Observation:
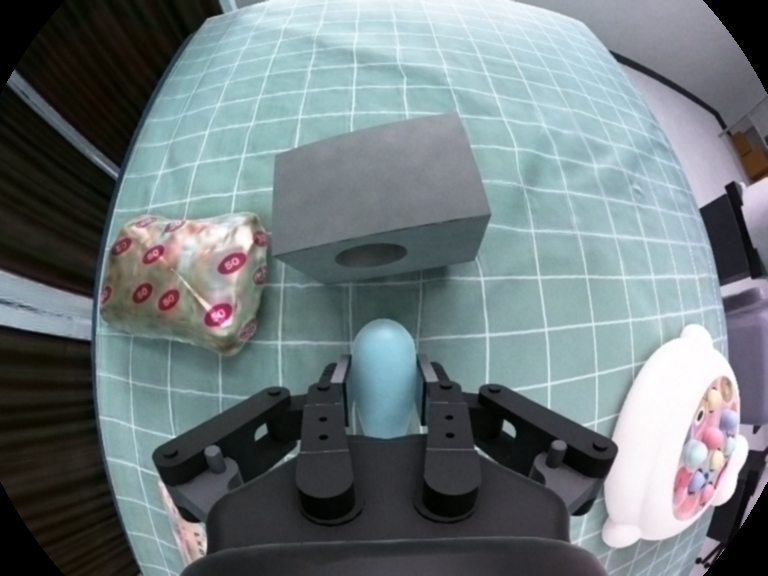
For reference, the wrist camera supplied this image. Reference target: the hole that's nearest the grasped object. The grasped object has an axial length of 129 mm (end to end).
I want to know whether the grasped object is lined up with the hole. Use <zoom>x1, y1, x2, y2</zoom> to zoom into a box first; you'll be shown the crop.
<zoom>260, 200, 550, 490</zoom>
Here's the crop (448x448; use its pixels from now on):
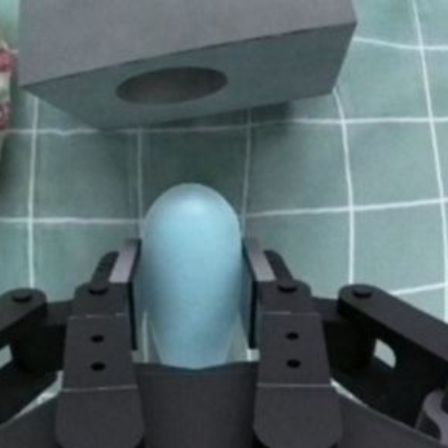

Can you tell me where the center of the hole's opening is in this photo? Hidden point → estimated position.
[171, 87]

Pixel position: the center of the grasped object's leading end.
[190, 183]

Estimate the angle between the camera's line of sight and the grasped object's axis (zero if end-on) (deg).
86°

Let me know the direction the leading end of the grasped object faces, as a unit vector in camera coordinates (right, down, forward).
[-0.02, -0.99, 0.17]

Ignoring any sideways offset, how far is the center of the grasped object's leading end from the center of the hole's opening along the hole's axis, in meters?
0.031 m

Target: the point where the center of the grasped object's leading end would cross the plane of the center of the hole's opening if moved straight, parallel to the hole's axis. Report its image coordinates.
[178, 89]

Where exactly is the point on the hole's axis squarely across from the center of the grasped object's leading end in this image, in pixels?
[183, 183]

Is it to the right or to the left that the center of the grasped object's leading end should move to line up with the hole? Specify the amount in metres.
left, 0.002 m

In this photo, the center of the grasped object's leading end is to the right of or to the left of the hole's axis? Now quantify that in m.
right, 0.002 m

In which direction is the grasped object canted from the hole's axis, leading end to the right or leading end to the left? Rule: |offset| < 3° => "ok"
right

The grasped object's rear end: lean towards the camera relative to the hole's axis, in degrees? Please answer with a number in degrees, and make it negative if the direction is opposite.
-3

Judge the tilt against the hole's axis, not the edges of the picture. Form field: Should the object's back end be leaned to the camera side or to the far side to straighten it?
The back end should be leaned 3° to the camera side.

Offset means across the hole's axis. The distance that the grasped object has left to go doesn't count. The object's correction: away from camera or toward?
Toward the camera.

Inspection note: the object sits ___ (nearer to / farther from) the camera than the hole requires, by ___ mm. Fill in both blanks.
Farther from, 3 mm

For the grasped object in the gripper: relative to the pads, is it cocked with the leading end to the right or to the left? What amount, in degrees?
left, 1°

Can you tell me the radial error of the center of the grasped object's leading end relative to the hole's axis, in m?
0.003 m
